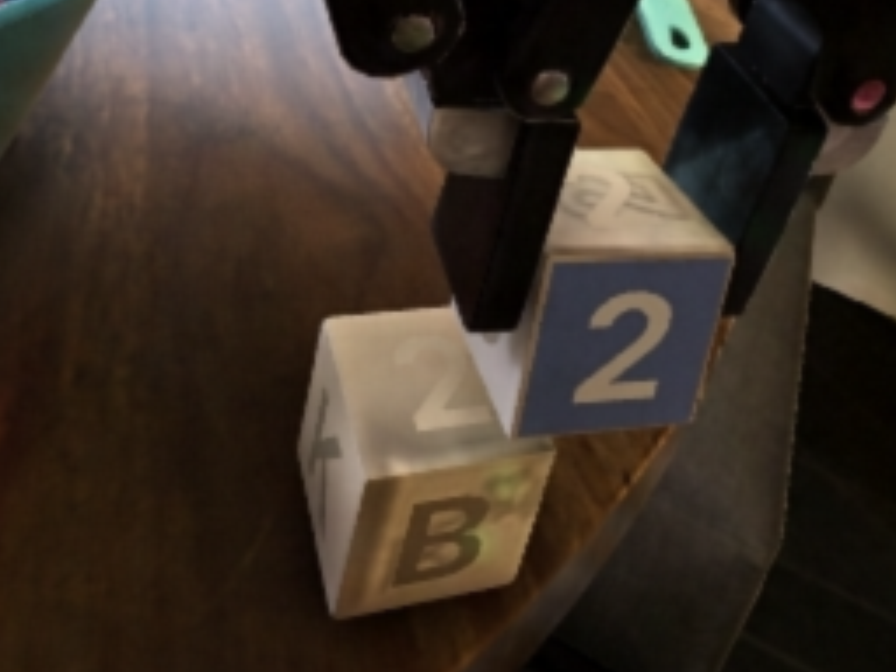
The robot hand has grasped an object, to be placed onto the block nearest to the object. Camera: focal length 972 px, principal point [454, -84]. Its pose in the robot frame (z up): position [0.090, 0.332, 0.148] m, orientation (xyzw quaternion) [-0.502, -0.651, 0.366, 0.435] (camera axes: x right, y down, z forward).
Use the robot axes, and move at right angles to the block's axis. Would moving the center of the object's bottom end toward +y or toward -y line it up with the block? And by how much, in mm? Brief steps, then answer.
Move to the right ≈ -18.1 mm, along [0.14, 0.99, 0.00]
Move away from the viewer ≈ -8.0 mm, along [-0.99, 0.14, 0.00]
y: -18.1 × 0.99 + -8.0 × 0.14 = -19.0 mm
So: 19.0 mm -y
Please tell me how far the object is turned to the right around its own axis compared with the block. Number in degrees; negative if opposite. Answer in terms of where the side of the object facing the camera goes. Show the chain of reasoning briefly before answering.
Across its leading end, its midline runs from [474, 369] to [648, 357]
Matched to the block, that would run from [476, 373] to [645, 354]
So it's rolled about 4° to the left
So: -4
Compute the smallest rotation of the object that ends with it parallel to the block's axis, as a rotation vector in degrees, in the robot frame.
[-3, 7, 0]
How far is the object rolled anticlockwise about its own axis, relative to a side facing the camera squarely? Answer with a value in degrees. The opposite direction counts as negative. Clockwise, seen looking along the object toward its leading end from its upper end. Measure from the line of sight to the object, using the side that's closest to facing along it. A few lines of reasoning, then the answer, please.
Across its leading end, its midline runs from [474, 369] to [648, 357]
Square to the camera, that would run from [472, 335] to [659, 392]
So it's rolled about 31° anticlockwise
So: 31
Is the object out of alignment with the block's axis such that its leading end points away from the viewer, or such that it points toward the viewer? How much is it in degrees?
7 degrees toward
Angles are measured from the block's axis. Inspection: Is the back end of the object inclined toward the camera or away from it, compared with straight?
The back end is inclined 7° away from the camera.
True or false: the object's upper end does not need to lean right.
false
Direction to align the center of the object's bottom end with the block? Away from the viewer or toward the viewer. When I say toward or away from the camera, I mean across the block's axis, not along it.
toward
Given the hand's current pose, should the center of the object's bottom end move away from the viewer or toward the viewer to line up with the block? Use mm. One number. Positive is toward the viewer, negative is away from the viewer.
8.0
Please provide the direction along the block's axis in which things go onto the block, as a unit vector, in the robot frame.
[0.00, 0.00, -1.00]
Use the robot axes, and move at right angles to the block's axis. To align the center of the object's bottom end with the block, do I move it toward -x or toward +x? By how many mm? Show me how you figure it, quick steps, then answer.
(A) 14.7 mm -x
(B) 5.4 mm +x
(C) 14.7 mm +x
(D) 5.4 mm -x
Move to the right ≈ -18.1 mm, along [0.14, 0.99, 0.00]
Move away from the viewer ≈ -8.0 mm, along [-0.99, 0.14, 0.00]
x: -18.1 × 0.14 + -8.0 × -0.99 = 5.4 mm
So: B
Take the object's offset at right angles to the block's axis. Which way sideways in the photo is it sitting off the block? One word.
right
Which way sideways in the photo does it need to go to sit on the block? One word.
left
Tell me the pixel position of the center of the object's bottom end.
[564, 363]
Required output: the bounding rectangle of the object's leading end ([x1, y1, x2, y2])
[447, 299, 695, 444]
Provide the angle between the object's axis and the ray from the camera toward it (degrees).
54
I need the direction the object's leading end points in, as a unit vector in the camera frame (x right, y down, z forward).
[-0.16, 0.96, 0.23]
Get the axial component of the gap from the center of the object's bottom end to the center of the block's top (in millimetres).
4.0
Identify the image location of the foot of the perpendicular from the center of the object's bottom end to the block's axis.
[440, 359]
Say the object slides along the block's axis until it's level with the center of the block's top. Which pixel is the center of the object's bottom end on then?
[557, 382]
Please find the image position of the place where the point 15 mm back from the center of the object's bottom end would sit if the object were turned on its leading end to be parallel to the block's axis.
[587, 288]
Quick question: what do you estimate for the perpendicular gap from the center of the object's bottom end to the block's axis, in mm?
19.8
